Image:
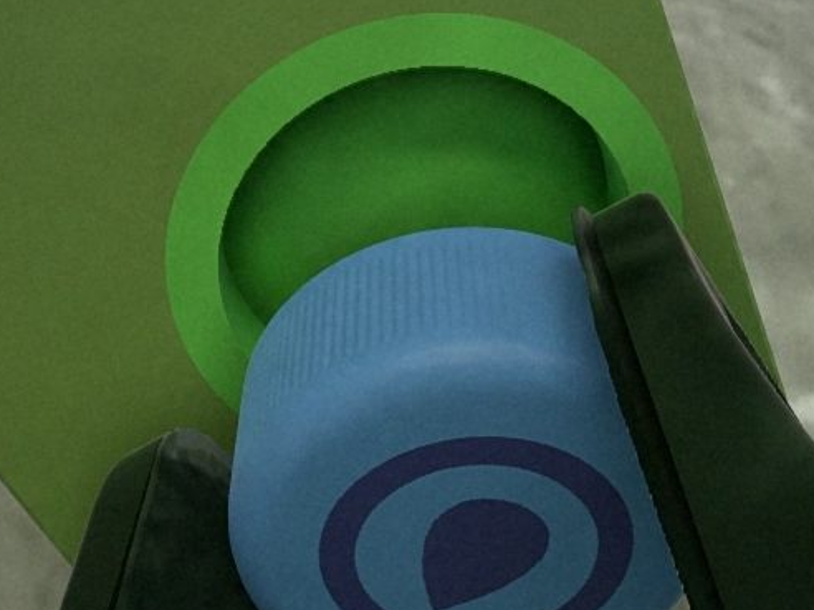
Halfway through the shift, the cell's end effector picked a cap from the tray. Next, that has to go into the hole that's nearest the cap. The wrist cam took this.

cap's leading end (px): (463, 413)
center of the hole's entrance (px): (432, 266)
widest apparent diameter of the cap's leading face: 440 px
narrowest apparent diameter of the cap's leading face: 335 px
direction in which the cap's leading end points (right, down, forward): [-0.05, -0.54, 0.84]
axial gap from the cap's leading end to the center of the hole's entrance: 11 mm
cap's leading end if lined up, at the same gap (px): (454, 342)
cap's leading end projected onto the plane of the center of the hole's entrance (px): (441, 332)
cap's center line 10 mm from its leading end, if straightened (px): (487, 500)
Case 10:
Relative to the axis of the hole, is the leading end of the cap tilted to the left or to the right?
right
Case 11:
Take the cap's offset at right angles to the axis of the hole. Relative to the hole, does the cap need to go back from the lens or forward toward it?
Forward toward the lens, 6 mm.
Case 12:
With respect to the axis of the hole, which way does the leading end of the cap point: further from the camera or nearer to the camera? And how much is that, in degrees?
nearer, 3°
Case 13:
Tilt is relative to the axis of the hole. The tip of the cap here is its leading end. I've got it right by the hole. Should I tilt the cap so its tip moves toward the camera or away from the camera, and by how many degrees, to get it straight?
Tip away from the camera, 3°
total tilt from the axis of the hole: 7°
